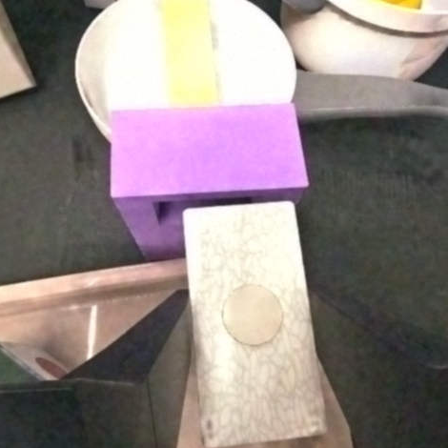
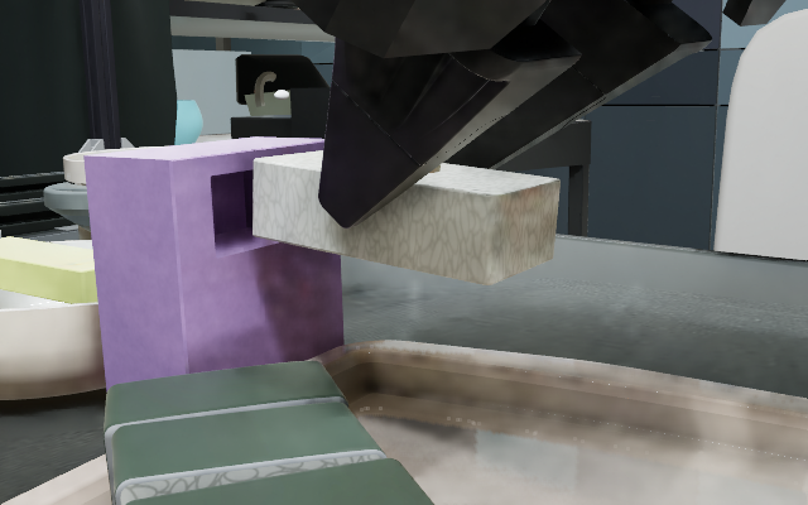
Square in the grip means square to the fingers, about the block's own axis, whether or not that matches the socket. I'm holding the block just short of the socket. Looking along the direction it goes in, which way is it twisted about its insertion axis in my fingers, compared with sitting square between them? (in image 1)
Clockwise

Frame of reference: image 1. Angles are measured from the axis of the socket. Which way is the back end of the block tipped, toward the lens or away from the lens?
Away from the lens

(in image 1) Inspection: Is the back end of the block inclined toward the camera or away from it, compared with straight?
The back end is inclined 5° away from the camera.

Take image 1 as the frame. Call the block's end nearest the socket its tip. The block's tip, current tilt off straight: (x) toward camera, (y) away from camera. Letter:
x

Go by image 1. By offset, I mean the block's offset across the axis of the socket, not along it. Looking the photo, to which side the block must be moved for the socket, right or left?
Left

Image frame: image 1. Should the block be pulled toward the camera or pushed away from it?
pushed

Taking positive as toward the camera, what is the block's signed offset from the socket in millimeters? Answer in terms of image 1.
+3 mm

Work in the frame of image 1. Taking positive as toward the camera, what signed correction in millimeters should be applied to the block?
-3 mm
